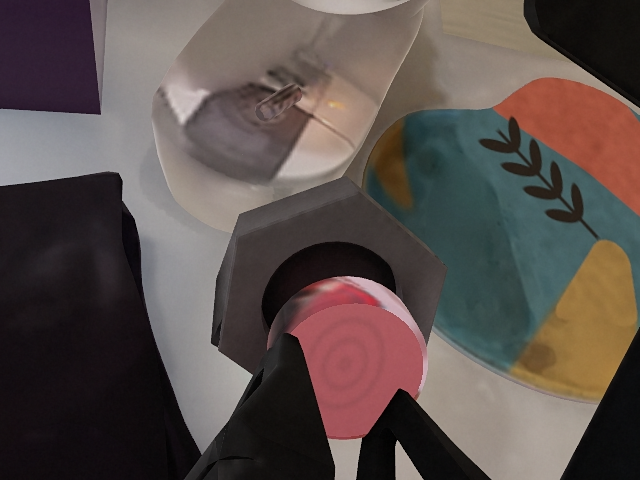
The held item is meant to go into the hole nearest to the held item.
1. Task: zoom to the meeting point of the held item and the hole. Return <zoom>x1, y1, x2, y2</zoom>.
<zoom>180, 150, 510, 480</zoom>
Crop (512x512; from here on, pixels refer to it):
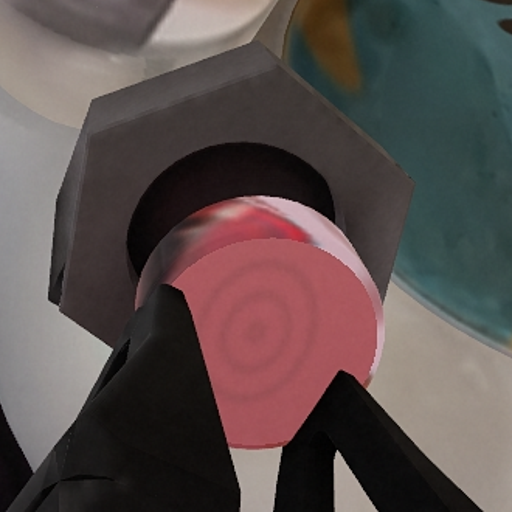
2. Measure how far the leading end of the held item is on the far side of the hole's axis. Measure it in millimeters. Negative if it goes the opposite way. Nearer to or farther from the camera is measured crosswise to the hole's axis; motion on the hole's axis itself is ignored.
+6
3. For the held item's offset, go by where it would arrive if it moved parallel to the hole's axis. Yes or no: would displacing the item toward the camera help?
Yes
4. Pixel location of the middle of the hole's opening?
(237, 248)
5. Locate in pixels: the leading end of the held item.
(250, 300)
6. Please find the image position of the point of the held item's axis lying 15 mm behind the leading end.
(261, 337)
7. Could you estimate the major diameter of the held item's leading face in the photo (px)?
228 px
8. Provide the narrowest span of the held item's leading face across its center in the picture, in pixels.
203 px
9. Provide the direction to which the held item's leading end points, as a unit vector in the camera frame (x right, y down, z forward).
[-0.10, -0.29, 0.95]
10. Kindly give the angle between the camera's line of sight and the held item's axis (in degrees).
28°
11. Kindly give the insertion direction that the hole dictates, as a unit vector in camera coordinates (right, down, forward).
[-0.10, -0.29, 0.95]
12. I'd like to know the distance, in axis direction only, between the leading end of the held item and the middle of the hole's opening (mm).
12 mm
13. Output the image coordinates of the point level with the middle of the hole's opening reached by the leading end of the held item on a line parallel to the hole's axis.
(242, 274)
